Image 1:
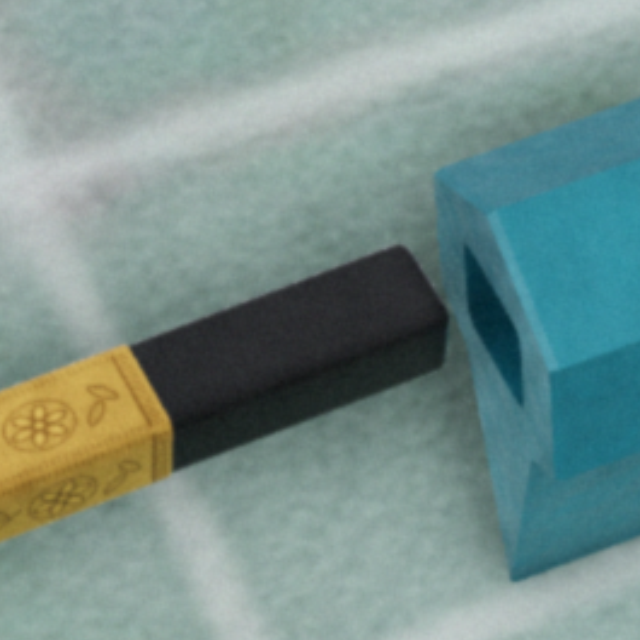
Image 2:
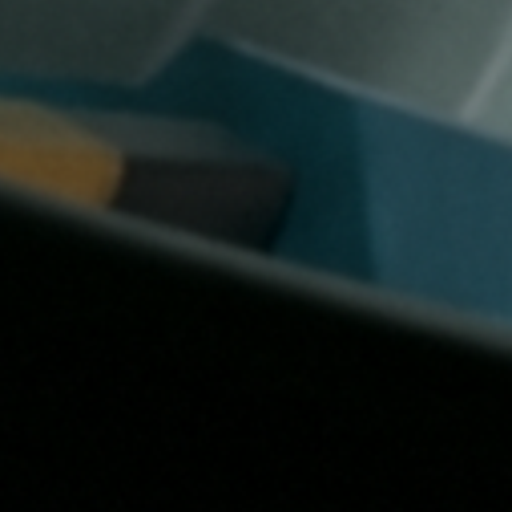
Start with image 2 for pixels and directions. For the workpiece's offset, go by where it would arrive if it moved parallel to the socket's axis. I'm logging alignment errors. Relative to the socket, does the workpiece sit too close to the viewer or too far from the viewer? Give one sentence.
It sits too close to the viewer.

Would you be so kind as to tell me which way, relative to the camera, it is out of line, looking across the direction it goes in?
Toward the camera

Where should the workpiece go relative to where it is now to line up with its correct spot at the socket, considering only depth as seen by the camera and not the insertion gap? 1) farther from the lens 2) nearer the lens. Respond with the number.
1

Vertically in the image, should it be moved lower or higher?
Lower

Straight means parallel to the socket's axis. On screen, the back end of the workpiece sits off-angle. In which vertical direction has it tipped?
Down

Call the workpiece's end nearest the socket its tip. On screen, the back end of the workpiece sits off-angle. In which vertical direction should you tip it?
Up

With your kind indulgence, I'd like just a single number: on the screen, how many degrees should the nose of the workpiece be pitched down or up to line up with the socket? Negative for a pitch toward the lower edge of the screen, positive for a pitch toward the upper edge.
-5°

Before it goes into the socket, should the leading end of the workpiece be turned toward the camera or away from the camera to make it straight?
toward

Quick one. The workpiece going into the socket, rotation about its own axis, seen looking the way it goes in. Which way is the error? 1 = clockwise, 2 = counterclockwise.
1

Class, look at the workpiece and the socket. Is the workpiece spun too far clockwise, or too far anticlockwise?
clockwise
